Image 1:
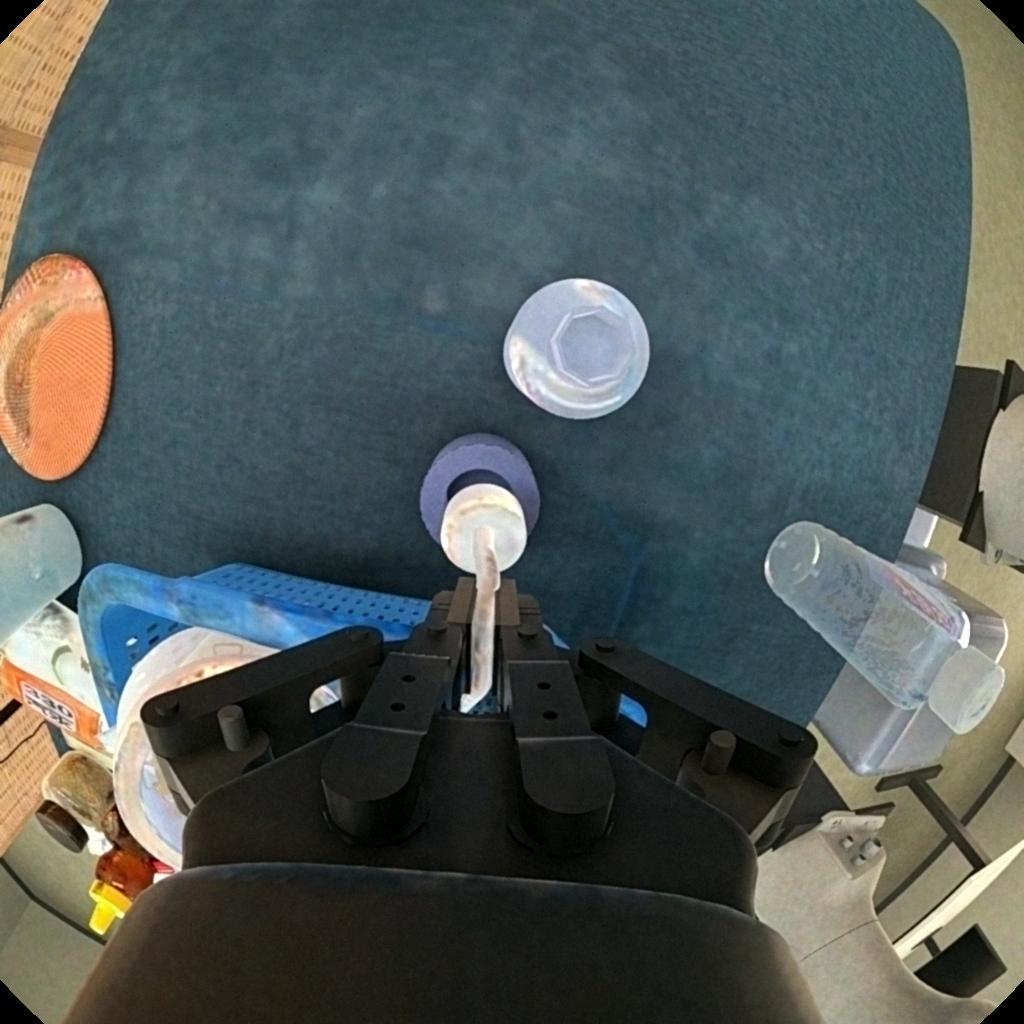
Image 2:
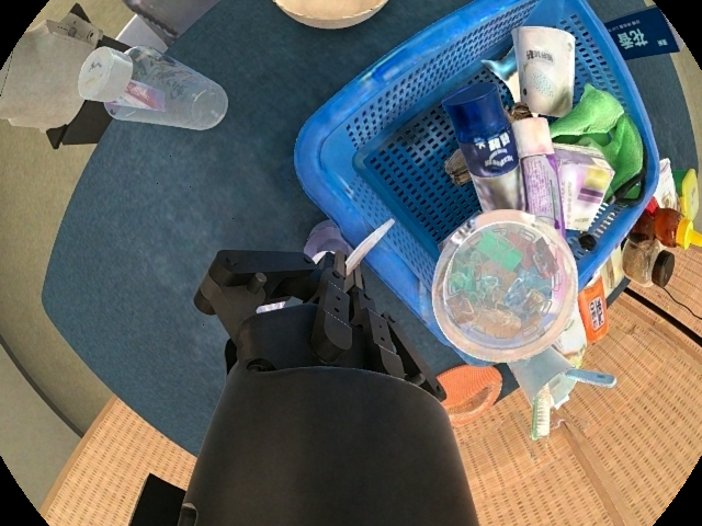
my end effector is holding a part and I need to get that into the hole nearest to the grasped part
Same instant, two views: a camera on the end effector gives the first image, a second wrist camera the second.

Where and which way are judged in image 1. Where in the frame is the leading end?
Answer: (484, 519)

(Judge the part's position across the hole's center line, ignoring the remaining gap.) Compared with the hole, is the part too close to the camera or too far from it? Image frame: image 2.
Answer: Too far

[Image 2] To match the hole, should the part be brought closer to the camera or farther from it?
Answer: Closer

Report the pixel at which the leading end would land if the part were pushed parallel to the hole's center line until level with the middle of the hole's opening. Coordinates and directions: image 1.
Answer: (484, 497)

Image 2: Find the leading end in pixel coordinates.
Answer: (327, 268)

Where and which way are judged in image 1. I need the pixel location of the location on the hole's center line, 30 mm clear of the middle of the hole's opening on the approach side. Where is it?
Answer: (478, 524)

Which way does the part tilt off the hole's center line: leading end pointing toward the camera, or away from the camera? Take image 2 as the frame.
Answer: away

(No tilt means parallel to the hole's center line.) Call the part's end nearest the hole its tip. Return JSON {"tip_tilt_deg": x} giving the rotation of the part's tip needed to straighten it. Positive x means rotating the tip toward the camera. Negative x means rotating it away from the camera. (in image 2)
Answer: {"tip_tilt_deg": 6.1}

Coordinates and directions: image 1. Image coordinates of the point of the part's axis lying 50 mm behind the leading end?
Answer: (483, 590)

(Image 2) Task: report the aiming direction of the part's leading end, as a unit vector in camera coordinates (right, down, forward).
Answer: [-0.11, -0.25, 0.96]

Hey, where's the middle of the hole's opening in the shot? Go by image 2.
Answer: (332, 255)

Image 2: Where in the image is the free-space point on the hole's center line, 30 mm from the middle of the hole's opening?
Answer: (331, 266)

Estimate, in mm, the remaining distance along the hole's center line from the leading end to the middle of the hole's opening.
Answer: 31.7 mm

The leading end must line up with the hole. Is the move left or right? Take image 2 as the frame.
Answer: right

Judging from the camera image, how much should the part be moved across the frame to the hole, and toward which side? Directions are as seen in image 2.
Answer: 3.4 mm toward the right

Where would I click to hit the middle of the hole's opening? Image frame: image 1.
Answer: (479, 503)

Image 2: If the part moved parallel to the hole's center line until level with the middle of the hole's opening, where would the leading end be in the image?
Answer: (328, 256)

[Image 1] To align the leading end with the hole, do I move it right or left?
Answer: left

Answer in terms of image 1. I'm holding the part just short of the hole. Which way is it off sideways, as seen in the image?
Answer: Right.

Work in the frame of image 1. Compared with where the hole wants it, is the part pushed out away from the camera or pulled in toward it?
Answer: Pulled in

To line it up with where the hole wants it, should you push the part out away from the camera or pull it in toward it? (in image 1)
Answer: Push out
